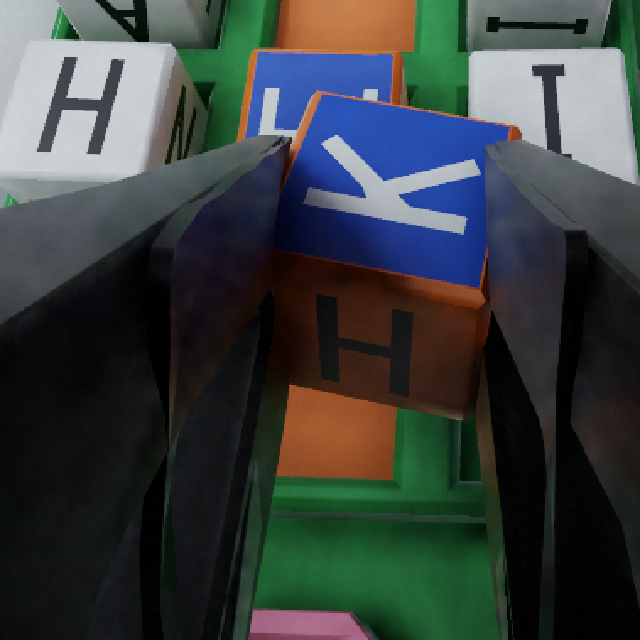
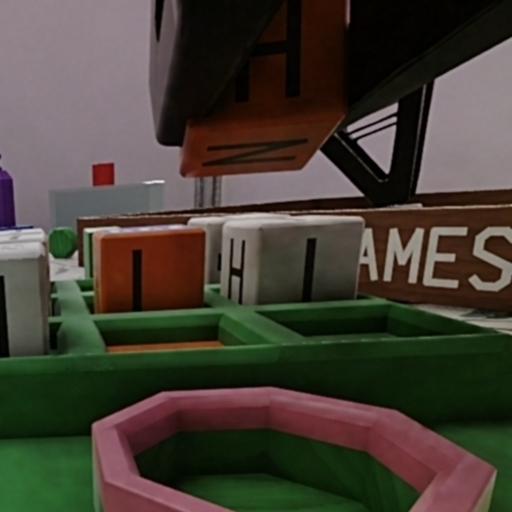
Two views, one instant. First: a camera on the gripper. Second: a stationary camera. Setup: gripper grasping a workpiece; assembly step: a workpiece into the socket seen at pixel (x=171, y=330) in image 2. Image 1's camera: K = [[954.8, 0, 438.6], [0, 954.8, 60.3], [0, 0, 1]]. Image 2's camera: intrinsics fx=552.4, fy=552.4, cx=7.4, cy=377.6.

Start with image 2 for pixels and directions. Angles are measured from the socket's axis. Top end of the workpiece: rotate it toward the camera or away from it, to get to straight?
Toward
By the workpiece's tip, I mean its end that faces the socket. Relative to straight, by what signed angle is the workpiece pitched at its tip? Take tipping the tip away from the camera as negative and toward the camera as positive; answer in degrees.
+17.2°
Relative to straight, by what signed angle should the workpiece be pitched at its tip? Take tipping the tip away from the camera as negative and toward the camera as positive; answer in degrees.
-17.2°
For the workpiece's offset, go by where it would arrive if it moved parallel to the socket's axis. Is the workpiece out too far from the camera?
Yes
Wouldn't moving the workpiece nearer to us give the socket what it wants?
Yes
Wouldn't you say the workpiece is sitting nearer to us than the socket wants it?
No
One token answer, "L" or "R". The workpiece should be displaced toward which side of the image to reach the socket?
L
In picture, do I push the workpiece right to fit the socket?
No
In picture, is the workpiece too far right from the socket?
Yes
